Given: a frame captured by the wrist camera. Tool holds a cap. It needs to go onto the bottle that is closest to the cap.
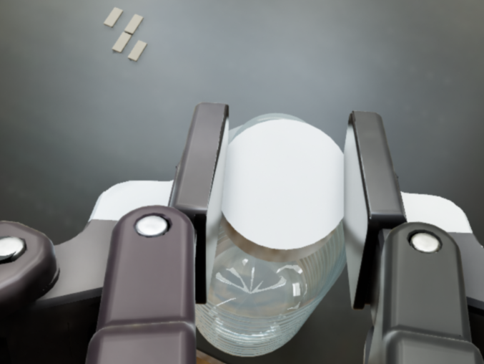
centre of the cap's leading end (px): (280, 198)
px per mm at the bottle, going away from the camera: 3.7

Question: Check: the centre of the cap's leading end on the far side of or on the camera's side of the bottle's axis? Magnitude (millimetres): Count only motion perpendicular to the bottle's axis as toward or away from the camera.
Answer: 13 mm to the camera's side

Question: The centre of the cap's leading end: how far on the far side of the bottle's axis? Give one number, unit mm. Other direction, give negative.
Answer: -13
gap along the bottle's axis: 8 mm
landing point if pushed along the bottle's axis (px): (278, 208)
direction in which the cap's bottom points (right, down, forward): [-0.15, 0.45, 0.88]
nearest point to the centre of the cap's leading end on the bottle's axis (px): (279, 144)
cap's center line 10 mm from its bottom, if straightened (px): (283, 183)
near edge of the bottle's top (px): (267, 204)
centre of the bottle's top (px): (277, 157)

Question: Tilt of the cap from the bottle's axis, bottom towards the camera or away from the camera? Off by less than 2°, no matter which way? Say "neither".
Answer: neither
